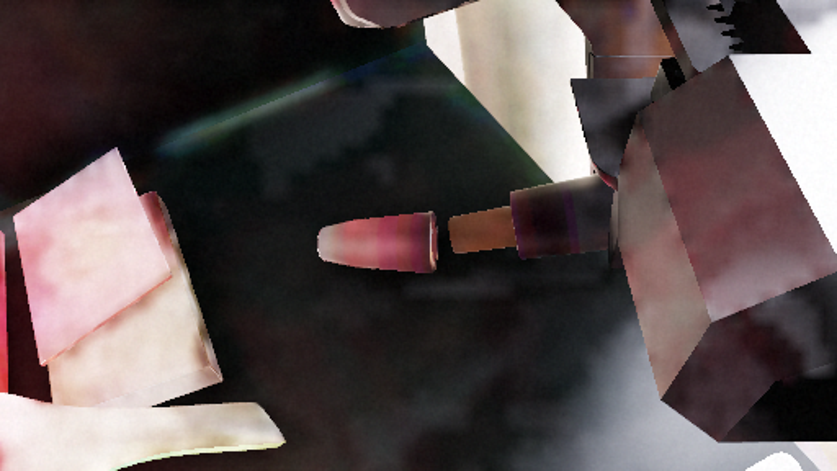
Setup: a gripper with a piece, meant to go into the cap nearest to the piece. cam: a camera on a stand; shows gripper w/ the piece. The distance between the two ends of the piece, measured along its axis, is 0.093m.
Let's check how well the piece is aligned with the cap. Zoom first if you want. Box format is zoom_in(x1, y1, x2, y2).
zoom_in(390, 130, 590, 330)
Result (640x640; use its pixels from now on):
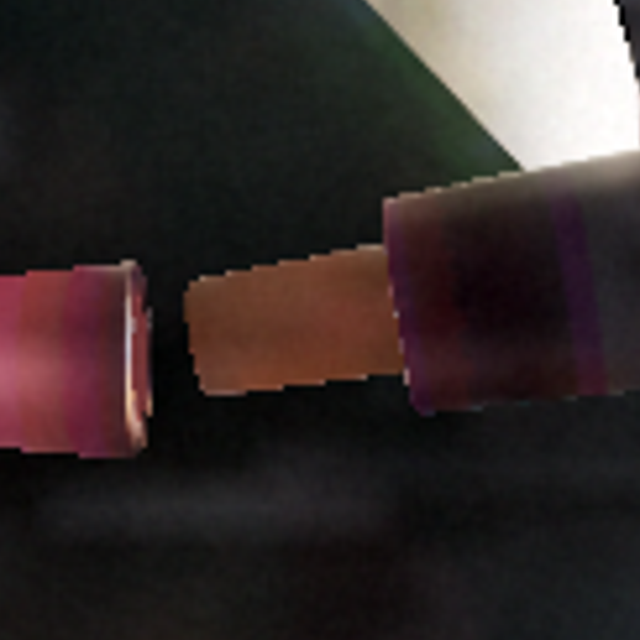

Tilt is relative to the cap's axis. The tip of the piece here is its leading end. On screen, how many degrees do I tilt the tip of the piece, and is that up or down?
9°, up

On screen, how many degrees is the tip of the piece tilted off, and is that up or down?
9°, down
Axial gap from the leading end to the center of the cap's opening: 5 mm
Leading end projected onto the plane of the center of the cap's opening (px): [141, 339]
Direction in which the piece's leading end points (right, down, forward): [-0.97, 0.16, 0.17]

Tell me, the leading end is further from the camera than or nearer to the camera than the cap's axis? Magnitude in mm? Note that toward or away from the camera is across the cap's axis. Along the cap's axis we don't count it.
Can't tell exactly from this view: probably between 7 mm nearer and 9 mm further. I'd look again from closer, or from another side.
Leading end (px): [195, 338]
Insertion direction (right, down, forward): [-0.99, 0.01, 0.16]

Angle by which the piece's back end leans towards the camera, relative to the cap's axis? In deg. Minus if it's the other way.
1
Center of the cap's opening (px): [139, 359]
